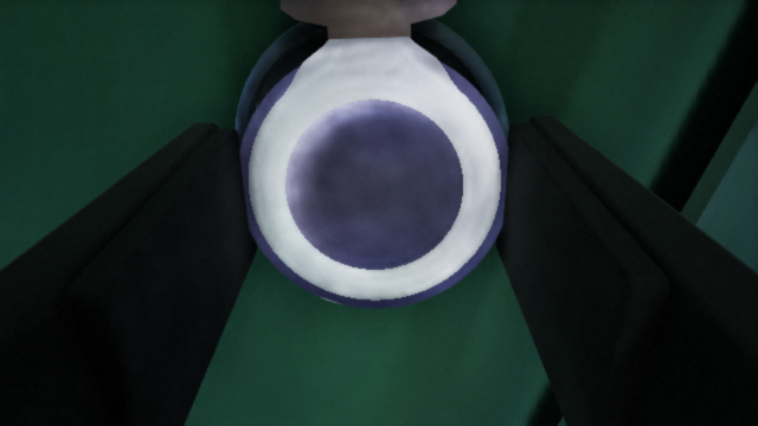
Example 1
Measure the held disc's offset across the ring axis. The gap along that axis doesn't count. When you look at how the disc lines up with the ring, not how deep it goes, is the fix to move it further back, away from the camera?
Yes

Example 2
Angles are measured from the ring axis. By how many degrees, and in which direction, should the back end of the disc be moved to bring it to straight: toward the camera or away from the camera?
5°, away from the camera

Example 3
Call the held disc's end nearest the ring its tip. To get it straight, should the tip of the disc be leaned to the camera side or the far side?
Lean it 5° to the camera side.
